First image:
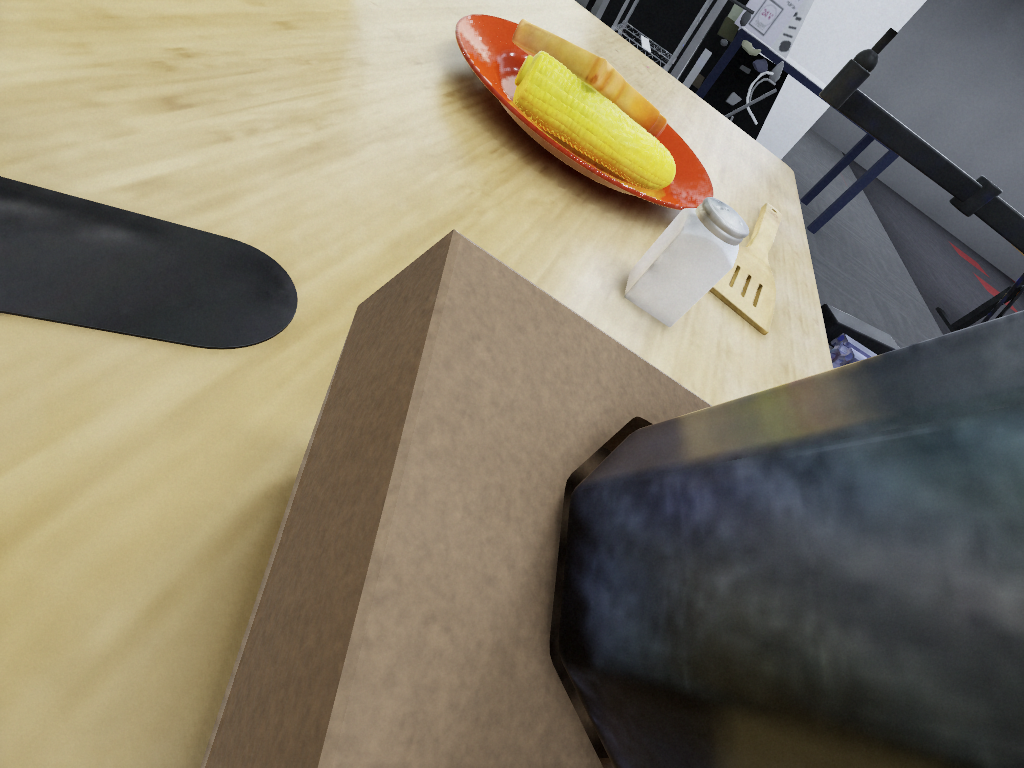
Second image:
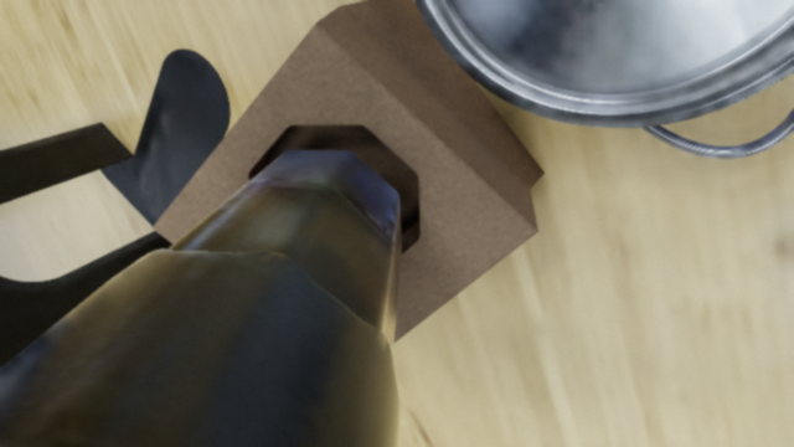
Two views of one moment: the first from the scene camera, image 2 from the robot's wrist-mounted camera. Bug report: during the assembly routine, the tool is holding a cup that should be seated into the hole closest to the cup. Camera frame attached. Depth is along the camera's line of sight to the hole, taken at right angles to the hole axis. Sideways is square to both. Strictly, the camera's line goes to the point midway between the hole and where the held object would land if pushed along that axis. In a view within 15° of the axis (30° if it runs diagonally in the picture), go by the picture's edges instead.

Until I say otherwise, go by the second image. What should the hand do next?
Shift the cup 4.9 mm towards the camera. Then slide it straight in.
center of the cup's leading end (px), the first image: [663, 593]
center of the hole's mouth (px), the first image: [671, 590]
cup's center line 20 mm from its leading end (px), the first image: [791, 601]
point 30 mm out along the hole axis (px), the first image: [873, 605]
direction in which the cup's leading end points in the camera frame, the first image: [-0.67, 0.24, 0.70]
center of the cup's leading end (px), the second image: [327, 218]
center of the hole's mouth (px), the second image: [335, 206]
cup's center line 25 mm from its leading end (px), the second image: [308, 256]
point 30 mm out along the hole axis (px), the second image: [312, 252]
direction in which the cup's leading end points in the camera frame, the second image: [0.13, -0.46, 0.88]
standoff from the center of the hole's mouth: 1.6 mm
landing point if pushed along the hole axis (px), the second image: [328, 216]
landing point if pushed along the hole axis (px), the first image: [655, 592]
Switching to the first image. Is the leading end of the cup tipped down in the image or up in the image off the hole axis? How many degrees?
down, 1°
